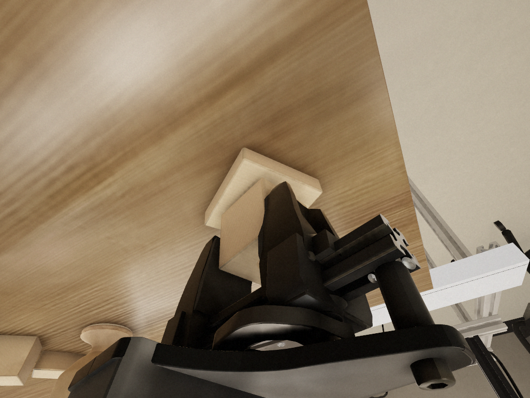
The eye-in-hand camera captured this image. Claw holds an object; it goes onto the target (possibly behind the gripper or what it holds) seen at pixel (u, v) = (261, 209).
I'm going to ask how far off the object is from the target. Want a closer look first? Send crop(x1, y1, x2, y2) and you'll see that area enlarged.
crop(190, 100, 390, 300)
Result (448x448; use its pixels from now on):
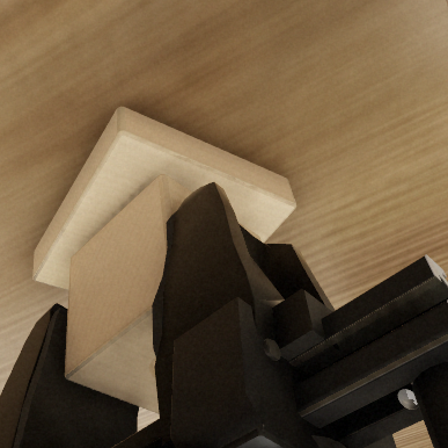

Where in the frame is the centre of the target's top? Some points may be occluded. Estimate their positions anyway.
[160, 244]

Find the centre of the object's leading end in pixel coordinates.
[165, 248]

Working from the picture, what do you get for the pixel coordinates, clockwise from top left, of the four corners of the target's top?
[120, 129], [300, 205], [189, 326], [29, 281]

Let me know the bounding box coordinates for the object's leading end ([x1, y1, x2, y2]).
[67, 170, 262, 309]

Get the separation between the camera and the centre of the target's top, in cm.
12.8 cm

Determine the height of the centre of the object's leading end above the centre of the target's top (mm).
3.1 mm

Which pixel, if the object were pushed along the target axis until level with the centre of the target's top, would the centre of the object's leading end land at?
[164, 238]

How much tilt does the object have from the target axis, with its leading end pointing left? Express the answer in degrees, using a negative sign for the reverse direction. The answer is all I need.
0

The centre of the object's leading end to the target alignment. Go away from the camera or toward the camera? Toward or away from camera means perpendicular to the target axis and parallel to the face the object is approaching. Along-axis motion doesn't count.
away

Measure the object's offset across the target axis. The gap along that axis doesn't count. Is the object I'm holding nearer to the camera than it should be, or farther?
It's nearer than it should be.

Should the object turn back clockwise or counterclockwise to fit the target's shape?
counterclockwise

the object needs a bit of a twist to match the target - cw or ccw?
ccw

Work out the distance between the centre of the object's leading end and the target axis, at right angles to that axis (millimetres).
2.2 mm
